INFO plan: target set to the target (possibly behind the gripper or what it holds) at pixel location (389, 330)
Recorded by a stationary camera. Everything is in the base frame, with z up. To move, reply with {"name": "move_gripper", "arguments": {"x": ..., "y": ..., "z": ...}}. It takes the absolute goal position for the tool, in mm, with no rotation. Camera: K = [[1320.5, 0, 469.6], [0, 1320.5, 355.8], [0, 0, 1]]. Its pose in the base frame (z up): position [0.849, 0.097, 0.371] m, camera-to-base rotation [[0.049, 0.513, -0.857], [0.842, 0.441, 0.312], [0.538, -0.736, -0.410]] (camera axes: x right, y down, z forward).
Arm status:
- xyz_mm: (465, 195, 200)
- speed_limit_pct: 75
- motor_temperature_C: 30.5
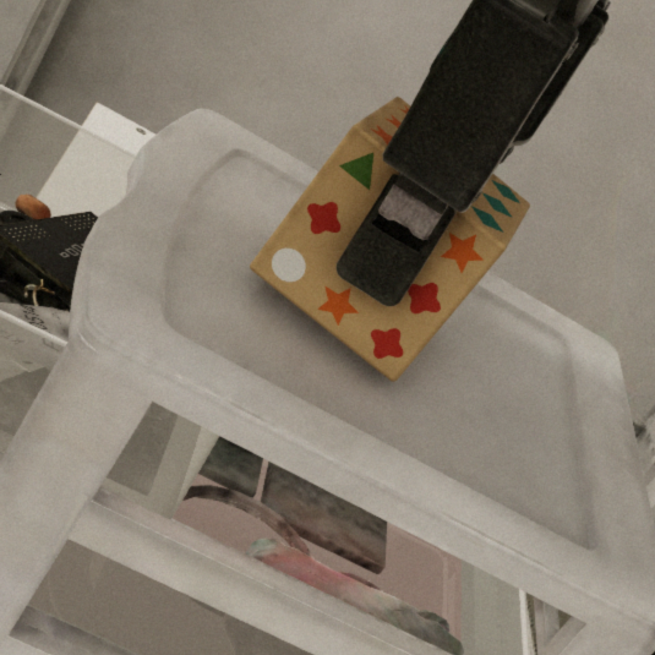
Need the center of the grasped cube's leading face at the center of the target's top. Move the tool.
{"name": "move_gripper", "arguments": {"x": 462, "y": 214, "z": 196}}
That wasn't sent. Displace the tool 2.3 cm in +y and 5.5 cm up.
{"name": "move_gripper", "arguments": {"x": 465, "y": 218, "z": 255}}
